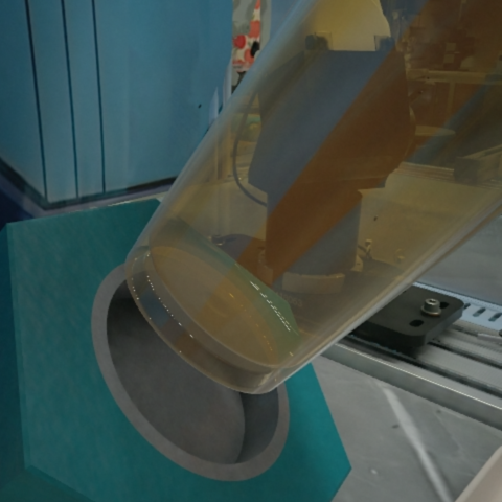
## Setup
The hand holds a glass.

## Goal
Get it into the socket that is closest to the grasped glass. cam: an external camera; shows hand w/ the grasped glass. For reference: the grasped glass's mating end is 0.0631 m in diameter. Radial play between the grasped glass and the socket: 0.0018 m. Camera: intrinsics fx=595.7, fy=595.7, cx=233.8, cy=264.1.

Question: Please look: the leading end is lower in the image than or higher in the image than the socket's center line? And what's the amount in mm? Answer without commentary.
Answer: Higher, 9 mm
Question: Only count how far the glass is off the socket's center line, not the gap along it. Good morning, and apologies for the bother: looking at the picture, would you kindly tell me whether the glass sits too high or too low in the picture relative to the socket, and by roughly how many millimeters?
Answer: Too high, by 9 mm
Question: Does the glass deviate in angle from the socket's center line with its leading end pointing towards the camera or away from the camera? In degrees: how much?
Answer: Towards, 11°
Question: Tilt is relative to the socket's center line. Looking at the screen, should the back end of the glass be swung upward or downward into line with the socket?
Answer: downward
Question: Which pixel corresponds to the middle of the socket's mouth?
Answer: [200, 358]
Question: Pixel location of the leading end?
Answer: [203, 317]
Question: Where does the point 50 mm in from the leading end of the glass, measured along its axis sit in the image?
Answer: [317, 196]
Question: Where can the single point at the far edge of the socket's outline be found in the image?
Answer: [244, 320]
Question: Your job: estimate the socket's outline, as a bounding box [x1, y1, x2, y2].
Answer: [107, 269, 278, 464]
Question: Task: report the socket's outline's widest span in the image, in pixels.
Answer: 220 px
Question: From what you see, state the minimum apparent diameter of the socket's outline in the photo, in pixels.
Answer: 138 px
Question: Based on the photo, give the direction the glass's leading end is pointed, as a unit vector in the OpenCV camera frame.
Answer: [-0.64, 0.70, 0.31]
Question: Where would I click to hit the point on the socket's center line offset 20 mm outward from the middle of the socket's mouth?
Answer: [242, 325]
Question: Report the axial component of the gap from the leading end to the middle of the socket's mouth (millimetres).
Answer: 10 mm
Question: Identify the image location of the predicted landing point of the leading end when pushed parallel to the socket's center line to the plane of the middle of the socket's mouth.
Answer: [184, 333]
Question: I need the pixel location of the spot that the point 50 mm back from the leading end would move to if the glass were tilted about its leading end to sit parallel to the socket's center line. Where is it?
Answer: [323, 216]
